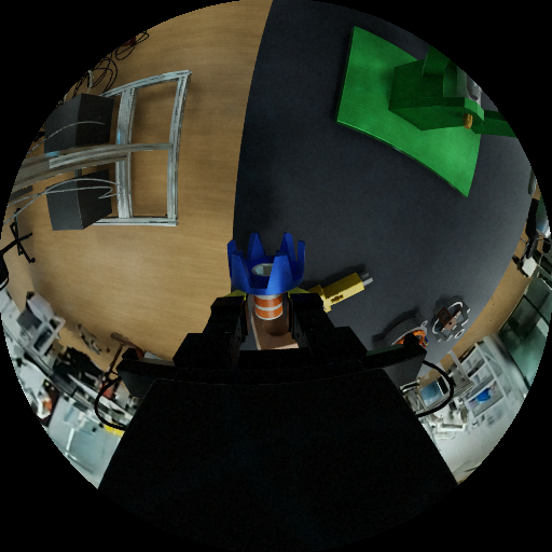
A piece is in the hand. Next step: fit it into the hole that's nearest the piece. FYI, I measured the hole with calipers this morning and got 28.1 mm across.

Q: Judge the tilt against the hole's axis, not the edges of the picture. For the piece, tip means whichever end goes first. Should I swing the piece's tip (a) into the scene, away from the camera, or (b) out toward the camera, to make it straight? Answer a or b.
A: a
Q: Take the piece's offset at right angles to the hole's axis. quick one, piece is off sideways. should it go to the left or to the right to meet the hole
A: to the right
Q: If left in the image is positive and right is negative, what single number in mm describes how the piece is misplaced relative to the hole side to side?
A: +6.9 mm
